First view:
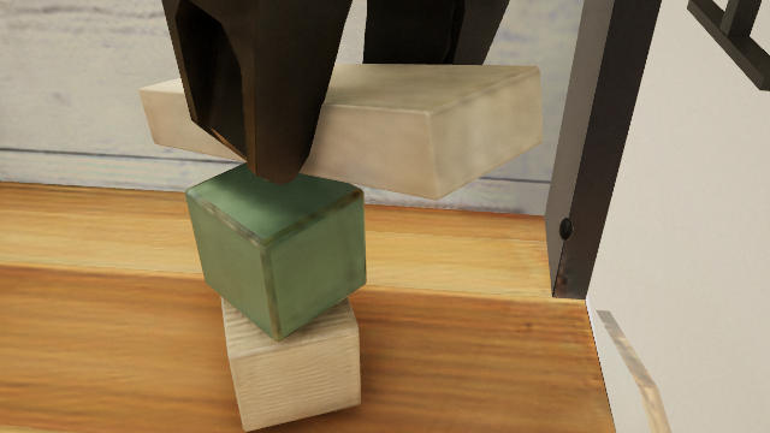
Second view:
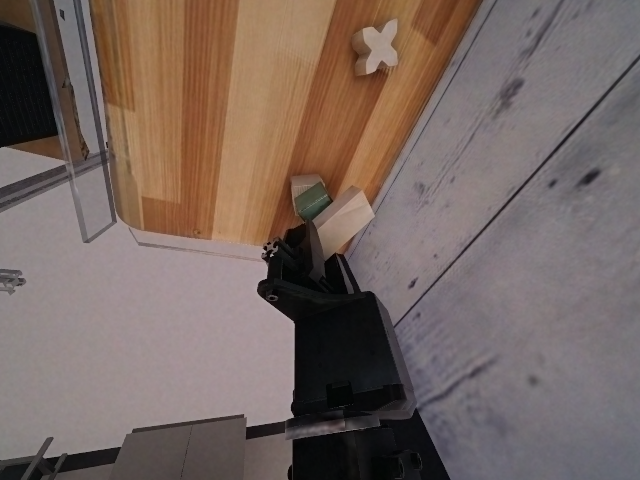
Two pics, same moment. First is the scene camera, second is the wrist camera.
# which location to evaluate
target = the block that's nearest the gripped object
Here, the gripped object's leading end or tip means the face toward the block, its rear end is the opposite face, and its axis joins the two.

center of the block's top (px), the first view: (274, 188)
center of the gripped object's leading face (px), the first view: (318, 144)
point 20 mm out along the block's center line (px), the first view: (264, 107)
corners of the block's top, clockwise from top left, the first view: (179, 188), (283, 142), (368, 188), (262, 247)
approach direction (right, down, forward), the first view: [0.00, 0.81, 0.59]
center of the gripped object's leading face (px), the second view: (318, 234)
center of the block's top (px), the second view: (321, 215)
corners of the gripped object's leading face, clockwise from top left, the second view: (265, 262), (351, 184), (365, 210), (288, 279)
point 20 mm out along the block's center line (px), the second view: (326, 228)
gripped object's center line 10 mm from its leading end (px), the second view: (324, 240)
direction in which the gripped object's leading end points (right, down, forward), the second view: [-0.45, -0.46, 0.76]
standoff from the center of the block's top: 13 mm
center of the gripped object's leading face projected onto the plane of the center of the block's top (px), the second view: (315, 226)
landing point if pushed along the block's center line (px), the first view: (321, 194)
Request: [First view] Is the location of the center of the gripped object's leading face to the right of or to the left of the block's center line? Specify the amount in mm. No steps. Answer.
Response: right, 10 mm
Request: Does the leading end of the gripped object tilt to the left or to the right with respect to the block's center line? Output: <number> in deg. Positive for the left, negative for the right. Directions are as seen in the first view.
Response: -6
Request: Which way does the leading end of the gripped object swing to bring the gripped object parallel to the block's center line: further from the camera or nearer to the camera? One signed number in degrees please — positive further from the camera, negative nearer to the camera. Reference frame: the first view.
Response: 15
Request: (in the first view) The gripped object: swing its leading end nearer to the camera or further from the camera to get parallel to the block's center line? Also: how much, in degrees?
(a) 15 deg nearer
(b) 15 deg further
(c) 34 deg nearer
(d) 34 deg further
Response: b
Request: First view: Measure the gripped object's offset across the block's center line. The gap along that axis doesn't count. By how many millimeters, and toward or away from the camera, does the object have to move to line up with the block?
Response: 4 mm away from the camera.
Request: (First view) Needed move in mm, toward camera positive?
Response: -4 mm
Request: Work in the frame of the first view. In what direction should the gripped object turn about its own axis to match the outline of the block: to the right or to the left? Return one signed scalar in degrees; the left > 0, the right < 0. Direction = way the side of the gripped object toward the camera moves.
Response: 1
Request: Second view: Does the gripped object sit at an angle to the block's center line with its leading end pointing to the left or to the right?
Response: left
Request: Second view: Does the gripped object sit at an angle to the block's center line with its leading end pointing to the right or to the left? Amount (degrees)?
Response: left, 16 deg
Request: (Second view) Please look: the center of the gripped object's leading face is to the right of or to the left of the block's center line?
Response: left
